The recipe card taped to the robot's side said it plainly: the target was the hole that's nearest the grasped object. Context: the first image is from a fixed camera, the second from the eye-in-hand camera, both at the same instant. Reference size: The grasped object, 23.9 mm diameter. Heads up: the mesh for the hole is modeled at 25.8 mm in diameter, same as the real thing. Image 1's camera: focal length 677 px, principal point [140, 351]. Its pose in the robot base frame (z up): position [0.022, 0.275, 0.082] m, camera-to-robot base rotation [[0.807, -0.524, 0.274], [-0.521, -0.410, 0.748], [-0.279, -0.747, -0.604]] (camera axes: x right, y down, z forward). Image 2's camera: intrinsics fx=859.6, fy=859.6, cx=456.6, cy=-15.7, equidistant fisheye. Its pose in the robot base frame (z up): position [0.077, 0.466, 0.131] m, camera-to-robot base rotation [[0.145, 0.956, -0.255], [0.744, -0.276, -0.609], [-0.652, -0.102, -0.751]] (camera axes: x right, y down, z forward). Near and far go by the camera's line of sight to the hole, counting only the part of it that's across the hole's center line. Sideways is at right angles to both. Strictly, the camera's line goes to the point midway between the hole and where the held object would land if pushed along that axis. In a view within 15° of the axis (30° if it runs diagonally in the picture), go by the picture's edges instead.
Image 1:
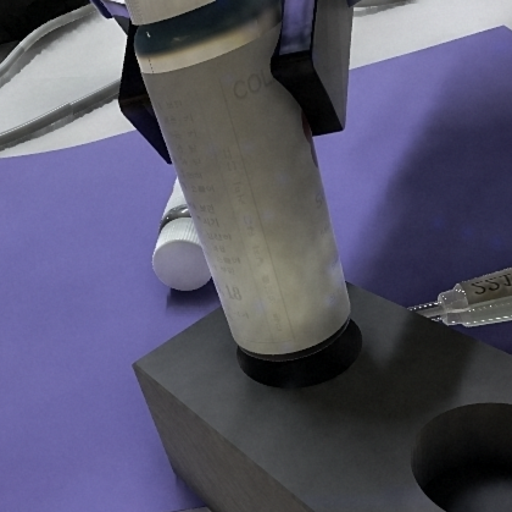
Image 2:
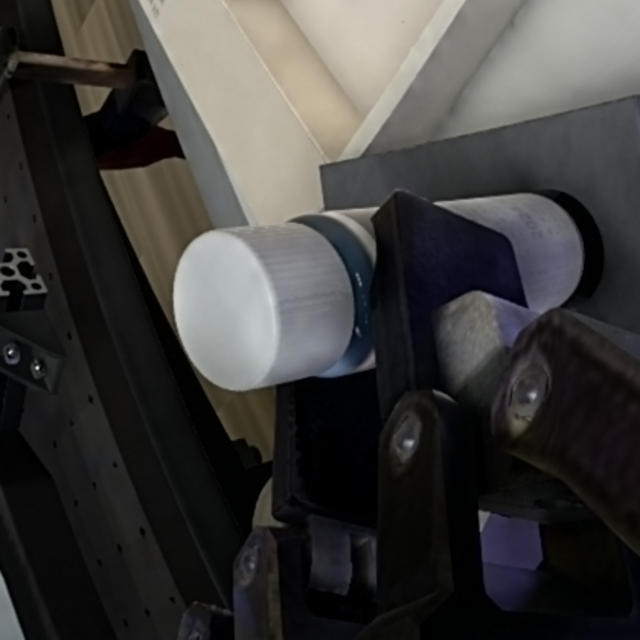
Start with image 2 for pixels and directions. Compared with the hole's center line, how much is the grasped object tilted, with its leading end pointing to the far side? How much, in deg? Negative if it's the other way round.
6
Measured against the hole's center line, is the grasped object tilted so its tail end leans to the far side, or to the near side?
Near side
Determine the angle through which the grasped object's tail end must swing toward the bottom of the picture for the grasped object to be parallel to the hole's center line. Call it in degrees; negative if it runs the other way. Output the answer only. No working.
0
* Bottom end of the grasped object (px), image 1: [292, 328]
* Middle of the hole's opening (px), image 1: [297, 344]
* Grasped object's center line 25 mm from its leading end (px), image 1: [261, 220]
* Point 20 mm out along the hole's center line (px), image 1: [283, 265]
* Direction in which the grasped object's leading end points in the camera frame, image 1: [0.35, 0.77, 0.53]
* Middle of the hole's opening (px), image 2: [548, 252]
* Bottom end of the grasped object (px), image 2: [534, 253]
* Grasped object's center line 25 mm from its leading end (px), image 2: [460, 268]
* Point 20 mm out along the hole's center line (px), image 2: [486, 267]
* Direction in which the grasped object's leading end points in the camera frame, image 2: [0.57, 0.15, 0.80]
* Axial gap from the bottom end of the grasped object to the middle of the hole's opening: 4.9 mm
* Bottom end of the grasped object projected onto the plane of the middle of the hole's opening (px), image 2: [548, 249]
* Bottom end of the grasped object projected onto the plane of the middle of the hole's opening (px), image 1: [296, 346]
